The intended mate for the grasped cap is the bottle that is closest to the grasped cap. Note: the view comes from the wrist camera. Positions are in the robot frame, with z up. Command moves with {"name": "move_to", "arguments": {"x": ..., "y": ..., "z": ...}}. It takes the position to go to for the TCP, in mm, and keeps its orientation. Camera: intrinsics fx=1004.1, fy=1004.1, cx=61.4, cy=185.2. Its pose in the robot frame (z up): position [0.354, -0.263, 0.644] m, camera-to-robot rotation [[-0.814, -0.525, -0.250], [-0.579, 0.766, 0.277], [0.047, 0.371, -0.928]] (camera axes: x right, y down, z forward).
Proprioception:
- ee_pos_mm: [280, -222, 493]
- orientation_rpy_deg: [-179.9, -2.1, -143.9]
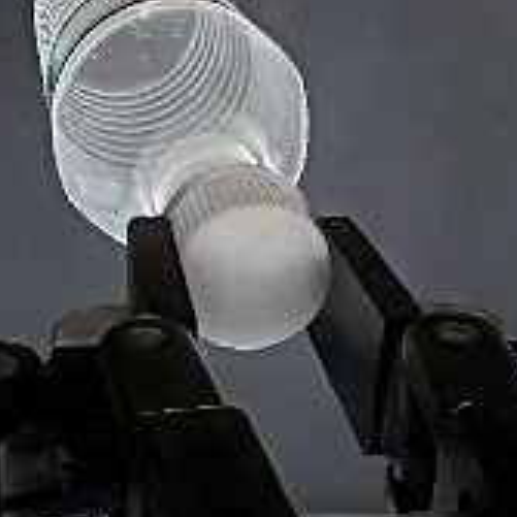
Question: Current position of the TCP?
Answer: [280, -222, 493]
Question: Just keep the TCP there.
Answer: {"name": "move_to", "arguments": {"x": 280, "y": -222, "z": 493}}
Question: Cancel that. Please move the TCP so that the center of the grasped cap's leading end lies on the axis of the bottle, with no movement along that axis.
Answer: {"name": "move_to", "arguments": {"x": 276, "y": -220, "z": 493}}
